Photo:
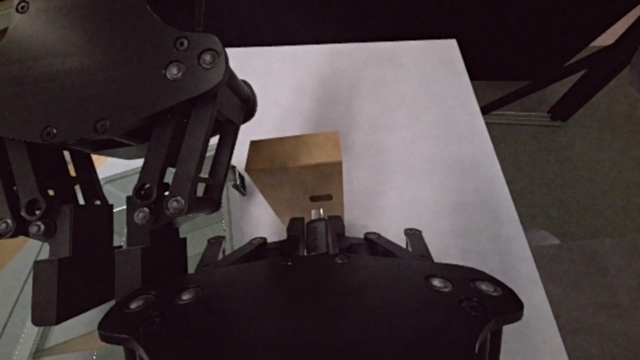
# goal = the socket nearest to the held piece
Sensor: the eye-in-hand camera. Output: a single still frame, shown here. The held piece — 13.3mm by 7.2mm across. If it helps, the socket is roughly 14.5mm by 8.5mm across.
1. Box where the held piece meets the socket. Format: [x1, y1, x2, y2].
[260, 180, 360, 280]
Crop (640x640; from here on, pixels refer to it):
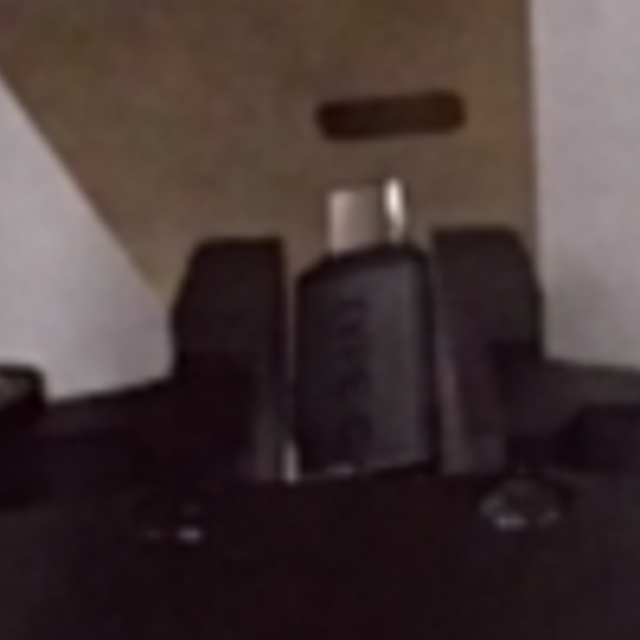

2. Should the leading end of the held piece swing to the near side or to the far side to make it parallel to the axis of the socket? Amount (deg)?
Far side, 0.2 degrees

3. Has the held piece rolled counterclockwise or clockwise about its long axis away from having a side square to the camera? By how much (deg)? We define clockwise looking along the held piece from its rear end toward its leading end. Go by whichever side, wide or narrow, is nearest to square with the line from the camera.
Counterclockwise, 25.0 degrees

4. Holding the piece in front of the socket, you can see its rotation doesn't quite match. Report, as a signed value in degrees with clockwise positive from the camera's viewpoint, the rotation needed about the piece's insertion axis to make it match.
+18.7 degrees

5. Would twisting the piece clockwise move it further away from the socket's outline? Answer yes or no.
No

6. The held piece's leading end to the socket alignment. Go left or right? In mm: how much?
Right, 2.7 mm

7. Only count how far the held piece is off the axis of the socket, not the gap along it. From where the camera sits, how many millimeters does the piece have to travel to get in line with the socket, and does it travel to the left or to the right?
2.7 mm, to the right
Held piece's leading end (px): (365,188)
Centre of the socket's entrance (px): (390,117)
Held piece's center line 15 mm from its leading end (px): (371,346)
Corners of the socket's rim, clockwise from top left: (309,103), (463,88), (468,131), (323,145)
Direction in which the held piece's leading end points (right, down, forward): [-0.04, -0.83, 0.56]
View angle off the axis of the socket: 61.0 degrees
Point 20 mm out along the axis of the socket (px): (401,317)
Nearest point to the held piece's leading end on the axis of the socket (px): (394,190)
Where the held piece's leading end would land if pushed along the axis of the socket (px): (362,115)
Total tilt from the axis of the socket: 0.2 degrees
